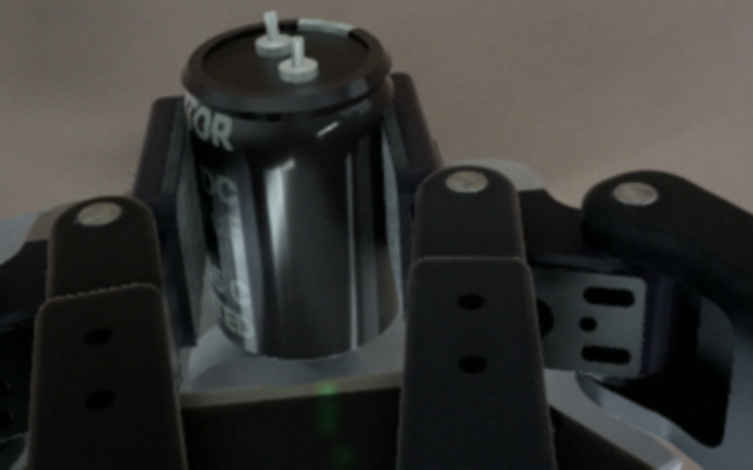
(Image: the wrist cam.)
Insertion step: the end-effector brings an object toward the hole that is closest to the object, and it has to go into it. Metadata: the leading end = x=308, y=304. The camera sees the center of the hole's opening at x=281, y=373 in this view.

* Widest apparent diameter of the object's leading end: 186 px
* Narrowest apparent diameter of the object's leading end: 111 px
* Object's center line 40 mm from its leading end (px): x=288, y=80
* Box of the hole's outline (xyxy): [188, 314, 370, 441]
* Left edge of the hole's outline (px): x=190, y=353
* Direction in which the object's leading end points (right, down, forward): [0.04, 0.87, 0.49]
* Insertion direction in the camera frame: [-0.22, 0.84, 0.49]
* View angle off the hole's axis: 48.9°
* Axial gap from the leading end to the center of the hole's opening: 15.1 mm
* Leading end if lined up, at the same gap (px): x=297, y=303
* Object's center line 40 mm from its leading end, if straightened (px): x=361, y=88
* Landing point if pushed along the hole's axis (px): x=291, y=374
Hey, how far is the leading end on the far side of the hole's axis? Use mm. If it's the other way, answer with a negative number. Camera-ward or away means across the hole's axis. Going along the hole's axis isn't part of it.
+0.4
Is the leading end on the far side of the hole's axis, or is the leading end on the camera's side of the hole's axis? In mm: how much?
Far side, 0.4 mm
